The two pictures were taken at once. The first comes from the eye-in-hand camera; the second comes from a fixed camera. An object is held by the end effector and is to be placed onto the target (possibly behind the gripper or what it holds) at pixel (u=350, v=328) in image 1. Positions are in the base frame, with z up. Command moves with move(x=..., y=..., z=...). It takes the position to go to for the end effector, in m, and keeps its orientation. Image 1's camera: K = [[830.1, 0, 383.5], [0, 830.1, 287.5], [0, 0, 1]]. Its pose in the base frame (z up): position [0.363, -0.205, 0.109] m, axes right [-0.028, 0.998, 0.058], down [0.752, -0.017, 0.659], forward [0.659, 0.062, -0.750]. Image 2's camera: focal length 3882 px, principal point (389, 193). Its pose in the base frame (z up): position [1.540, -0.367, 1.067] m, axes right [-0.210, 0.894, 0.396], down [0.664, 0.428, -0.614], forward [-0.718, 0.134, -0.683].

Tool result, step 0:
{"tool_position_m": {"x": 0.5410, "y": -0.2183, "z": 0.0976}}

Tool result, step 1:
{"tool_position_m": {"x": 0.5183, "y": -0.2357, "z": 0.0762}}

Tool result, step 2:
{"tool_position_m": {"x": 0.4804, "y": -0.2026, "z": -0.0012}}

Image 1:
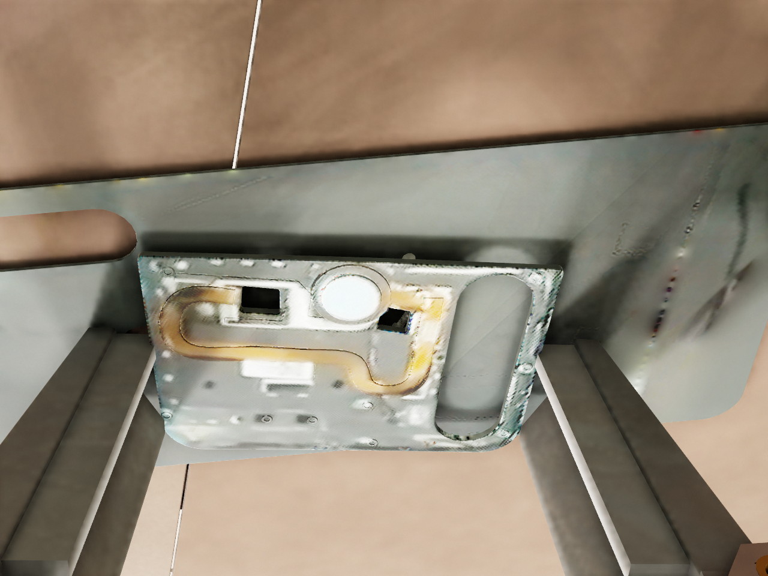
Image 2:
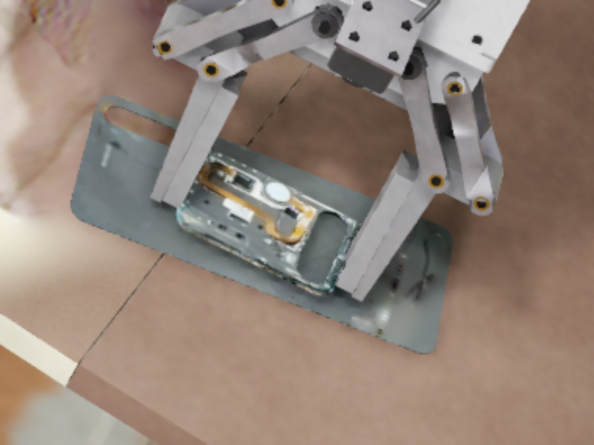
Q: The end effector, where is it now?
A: {"x": 0.4804, "y": -0.2026, "z": -0.0012}
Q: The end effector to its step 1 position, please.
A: move(x=0.5183, y=-0.2357, z=0.0762)
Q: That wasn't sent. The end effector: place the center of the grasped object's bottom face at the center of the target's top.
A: move(x=0.4760, y=-0.2021, z=-0.0050)
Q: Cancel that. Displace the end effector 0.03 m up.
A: move(x=0.4804, y=-0.2026, z=0.0288)
